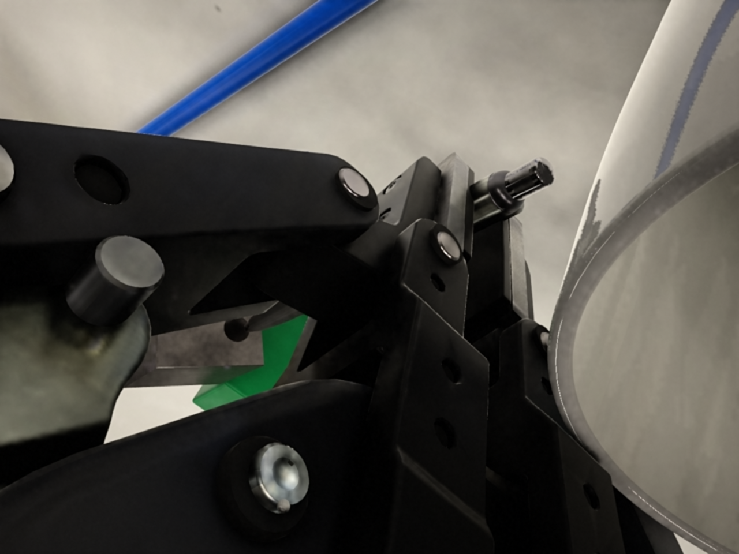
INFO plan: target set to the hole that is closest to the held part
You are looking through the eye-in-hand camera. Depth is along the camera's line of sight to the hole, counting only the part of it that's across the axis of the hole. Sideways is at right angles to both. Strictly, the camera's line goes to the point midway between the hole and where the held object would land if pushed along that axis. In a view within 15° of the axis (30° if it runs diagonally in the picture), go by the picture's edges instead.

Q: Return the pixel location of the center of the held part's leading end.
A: [247, 327]
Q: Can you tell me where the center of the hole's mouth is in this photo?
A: [236, 328]
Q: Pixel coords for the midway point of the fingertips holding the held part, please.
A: [448, 213]
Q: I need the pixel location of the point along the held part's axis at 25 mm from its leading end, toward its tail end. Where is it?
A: [279, 311]
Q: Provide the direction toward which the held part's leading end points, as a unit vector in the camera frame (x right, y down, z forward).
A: [-0.56, 0.28, 0.78]
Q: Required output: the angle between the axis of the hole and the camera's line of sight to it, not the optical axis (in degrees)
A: 26
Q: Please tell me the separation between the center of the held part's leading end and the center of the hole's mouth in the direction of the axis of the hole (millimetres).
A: 7
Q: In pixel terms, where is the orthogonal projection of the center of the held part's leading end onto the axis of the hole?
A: [244, 324]
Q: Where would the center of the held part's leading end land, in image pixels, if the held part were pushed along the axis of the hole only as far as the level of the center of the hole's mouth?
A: [240, 332]
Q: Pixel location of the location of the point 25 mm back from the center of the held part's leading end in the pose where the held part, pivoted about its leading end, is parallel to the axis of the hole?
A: [279, 310]
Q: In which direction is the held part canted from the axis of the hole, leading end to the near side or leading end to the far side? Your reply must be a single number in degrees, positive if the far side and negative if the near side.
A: +1
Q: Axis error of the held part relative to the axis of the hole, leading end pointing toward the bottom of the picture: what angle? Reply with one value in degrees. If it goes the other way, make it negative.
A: -1
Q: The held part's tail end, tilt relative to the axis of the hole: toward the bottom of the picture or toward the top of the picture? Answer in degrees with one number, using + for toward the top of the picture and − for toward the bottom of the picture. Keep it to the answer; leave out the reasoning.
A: -1
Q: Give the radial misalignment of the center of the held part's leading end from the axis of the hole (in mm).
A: 2
